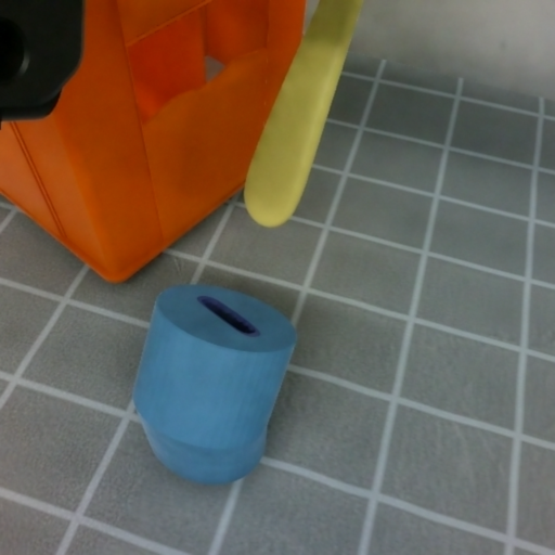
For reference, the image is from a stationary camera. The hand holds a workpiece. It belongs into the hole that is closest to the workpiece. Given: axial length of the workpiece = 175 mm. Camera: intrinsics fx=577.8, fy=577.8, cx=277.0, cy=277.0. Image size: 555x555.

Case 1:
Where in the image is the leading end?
[260, 223]
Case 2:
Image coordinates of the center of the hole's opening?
[228, 315]
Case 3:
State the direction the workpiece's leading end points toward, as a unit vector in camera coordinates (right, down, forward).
[-0.34, 0.88, 0.33]
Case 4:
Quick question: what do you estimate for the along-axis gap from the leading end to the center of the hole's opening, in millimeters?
30.2 mm
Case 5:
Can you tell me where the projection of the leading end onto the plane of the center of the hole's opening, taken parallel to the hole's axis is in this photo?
[234, 308]
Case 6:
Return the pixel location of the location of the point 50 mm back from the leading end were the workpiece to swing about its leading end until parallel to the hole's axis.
[309, 62]
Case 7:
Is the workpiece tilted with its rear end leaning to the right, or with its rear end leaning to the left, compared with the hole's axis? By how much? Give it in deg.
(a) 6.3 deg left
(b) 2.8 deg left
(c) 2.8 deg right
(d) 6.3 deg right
c
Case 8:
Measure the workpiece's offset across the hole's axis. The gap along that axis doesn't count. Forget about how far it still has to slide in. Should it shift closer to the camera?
Yes
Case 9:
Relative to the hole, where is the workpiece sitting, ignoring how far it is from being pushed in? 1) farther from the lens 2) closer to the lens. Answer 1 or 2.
1
